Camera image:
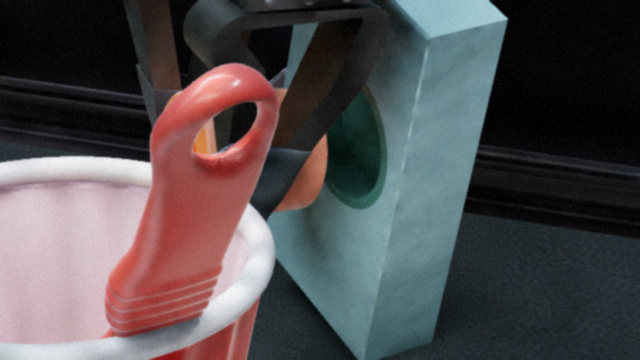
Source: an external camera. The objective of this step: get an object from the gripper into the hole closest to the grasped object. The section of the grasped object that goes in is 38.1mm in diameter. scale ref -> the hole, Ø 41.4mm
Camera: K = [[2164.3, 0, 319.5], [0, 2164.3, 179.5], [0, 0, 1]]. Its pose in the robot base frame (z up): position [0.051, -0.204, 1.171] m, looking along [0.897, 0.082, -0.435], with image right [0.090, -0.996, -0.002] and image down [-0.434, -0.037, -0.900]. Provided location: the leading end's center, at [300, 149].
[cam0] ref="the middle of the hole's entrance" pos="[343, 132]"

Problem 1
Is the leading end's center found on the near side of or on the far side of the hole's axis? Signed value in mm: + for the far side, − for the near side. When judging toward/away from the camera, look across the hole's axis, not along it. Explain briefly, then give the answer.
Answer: Leading end at [300, 149], hole at [343, 132]
Gap along the axis ≈ 12.7 mm
Pushed straight in, it lands at [335, 139]
Its miss has a component of 10.0 px to the far side
Scale that way ≈ 1.59 px/mm
Offset = 10.0 / 1.59 = 6.3 mm
So: 6.3
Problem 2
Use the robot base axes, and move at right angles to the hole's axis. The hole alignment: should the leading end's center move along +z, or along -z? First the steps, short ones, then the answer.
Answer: Move toward the bottom of the picture ≈ -1.6 mm, along [-0.38, -0.29, -0.88]
Move to the far side ≈ -6.3 mm, along [0.70, 0.53, -0.48]
z: -1.6 × -0.88 + -6.3 × -0.48 = 4.4 mm
So: +z
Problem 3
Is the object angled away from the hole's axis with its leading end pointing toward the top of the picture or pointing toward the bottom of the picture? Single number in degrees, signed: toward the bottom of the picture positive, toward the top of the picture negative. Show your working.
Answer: Leading end at [300, 149]
30 mm back along its center line: [211, 151]
If it were straight, that would be at [214, 171]
The difference has a component of 20.1 px toward the top of the picture
At about 3.35 px/mm, that's 20.1 / 3.35 = 6.0 mm
Its back end leans asin(6.0 / 30) = 12° that way, so its leading end points toward the bottom of the picture
So: 12
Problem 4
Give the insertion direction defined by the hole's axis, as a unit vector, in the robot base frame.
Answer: [0.60, -0.80, 0.00]
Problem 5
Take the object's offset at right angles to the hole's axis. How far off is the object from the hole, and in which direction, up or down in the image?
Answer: 1.6 mm down
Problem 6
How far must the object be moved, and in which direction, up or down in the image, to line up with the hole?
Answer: 1.6 mm up
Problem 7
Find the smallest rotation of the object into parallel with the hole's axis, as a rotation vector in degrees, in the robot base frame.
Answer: [-8, -6, 5]
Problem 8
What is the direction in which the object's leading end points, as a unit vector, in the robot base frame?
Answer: [0.52, -0.83, -0.18]
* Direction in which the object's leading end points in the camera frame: [0.88, -0.03, 0.48]
